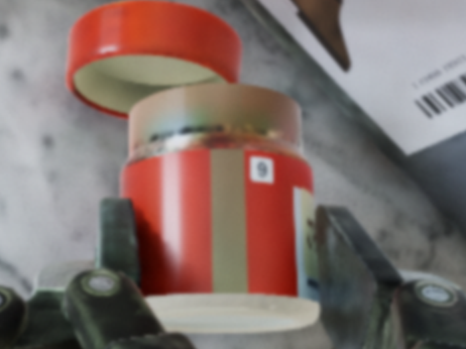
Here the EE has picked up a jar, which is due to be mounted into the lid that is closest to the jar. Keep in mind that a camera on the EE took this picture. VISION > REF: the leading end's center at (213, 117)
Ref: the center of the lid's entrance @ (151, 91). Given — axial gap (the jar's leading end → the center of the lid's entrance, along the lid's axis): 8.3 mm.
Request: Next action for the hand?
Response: Swing the jar's tail end 4 deg left, pivoting on its leading end. Shift the jar 15.6 mm left and 6.1 mm away from the camera. Then slide it straight in.
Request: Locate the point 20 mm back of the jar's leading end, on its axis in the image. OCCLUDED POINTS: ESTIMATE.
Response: (215, 198)
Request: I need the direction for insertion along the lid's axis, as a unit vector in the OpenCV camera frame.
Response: [0.09, -0.96, 0.26]
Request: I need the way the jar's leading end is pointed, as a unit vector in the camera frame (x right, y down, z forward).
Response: [0.02, -0.97, 0.25]
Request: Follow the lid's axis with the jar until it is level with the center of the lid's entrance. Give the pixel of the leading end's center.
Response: (215, 84)
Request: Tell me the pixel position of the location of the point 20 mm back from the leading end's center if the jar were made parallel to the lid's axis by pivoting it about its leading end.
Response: (208, 197)
